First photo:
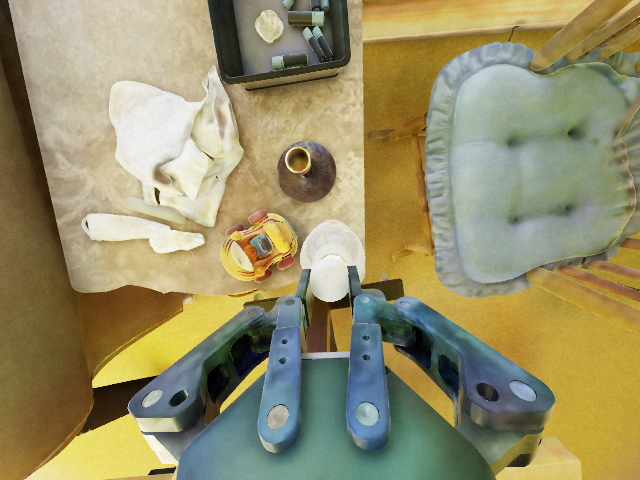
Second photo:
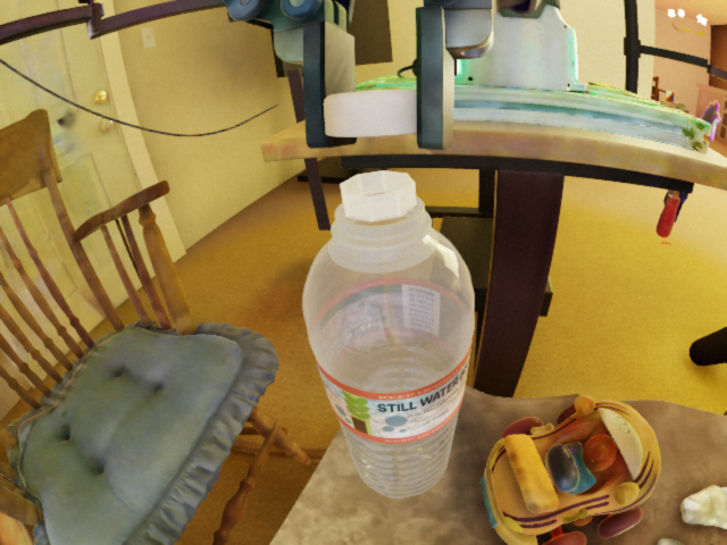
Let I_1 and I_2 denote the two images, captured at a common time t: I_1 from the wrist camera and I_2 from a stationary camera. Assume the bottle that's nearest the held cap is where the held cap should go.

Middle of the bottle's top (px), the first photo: (332, 270)
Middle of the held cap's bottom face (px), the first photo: (330, 277)
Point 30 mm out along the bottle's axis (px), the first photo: (332, 283)
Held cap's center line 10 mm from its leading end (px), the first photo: (329, 283)
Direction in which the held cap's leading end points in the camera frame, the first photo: [0.05, -0.23, 0.97]
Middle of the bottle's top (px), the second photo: (376, 182)
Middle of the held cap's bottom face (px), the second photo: (376, 129)
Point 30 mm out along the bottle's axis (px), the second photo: (364, 82)
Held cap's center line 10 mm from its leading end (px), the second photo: (374, 94)
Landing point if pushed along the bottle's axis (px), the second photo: (382, 183)
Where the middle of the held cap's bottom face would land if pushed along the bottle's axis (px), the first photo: (330, 270)

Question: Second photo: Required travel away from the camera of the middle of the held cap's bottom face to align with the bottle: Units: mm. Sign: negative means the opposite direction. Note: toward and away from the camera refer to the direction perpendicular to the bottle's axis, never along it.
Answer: 0.6

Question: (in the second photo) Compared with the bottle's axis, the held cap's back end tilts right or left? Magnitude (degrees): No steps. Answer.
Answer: Right, 3°

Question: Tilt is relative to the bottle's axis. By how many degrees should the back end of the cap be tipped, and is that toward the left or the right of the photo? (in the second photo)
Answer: 3°, toward the left.

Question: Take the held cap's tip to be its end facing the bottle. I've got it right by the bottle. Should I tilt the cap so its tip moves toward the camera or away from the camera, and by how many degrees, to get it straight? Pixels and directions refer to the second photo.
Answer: Tip away from the camera, 5°

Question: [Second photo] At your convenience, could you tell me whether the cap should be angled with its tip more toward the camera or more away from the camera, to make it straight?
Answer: Away
